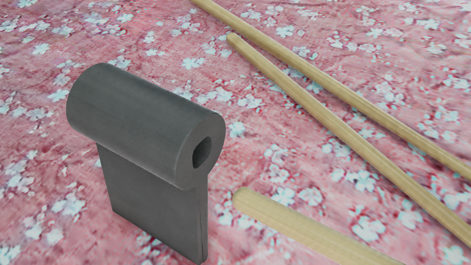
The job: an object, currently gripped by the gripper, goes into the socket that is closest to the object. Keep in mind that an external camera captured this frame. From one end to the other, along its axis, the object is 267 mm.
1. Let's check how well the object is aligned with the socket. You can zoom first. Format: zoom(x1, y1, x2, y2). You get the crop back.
zoom(130, 70, 310, 250)
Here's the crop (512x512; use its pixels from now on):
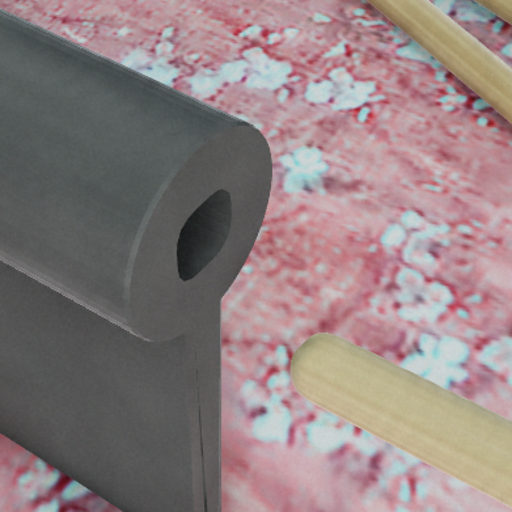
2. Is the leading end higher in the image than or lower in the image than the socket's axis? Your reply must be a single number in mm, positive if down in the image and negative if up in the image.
7.1
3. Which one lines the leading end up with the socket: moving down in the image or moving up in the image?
up
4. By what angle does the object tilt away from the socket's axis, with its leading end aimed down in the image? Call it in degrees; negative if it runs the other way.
1
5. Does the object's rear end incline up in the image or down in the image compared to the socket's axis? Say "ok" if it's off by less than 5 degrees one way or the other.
ok
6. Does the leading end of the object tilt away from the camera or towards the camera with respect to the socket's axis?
away
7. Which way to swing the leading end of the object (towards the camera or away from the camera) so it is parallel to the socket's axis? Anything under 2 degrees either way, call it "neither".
towards
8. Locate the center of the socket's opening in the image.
x=204, y=234
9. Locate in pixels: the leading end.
x=300, y=357
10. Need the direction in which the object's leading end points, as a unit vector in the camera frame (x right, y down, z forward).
[-0.78, -0.33, 0.53]
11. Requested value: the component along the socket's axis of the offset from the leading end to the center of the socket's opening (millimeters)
16.5 mm
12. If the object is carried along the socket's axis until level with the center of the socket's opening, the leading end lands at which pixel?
x=180, y=293
